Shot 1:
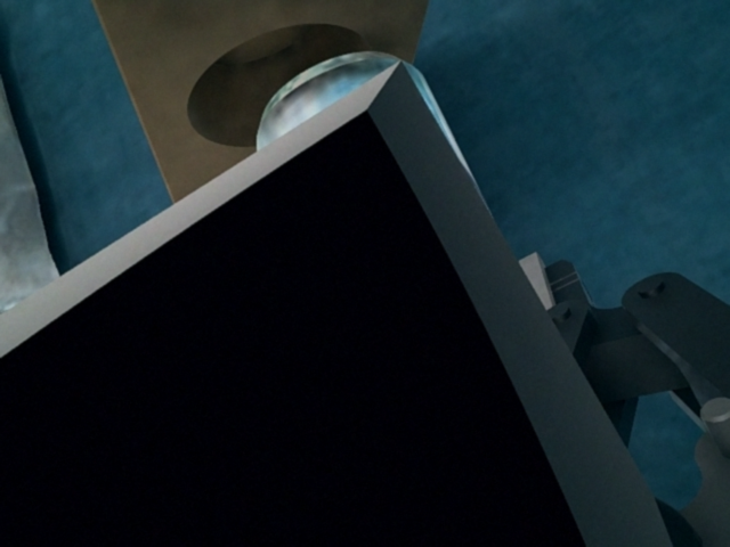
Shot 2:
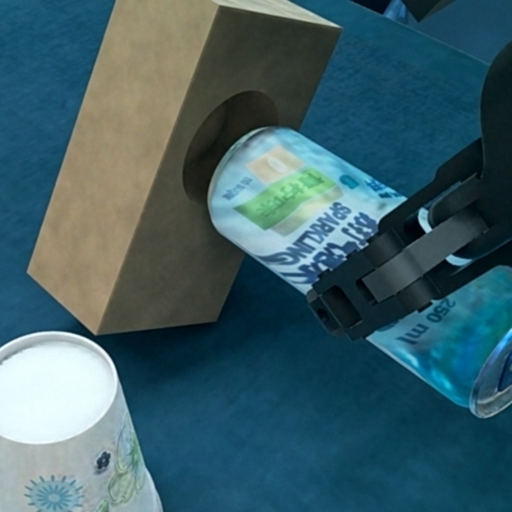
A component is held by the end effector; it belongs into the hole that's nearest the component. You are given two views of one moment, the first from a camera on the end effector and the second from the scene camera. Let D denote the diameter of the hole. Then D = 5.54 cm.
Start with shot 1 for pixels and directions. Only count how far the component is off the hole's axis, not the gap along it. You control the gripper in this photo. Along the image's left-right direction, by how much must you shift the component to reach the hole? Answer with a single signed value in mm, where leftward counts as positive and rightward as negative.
+12.7 mm
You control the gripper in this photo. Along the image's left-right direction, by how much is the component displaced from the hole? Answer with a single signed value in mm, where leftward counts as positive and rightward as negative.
-12.7 mm
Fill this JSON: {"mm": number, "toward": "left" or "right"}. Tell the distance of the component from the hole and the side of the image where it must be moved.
{"mm": 12.7, "toward": "left"}
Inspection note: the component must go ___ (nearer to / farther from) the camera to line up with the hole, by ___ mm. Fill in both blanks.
Nearer to, 14.6 mm
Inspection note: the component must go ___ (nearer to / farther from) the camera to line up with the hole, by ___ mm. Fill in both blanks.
Nearer to, 14.6 mm
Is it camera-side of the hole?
No.
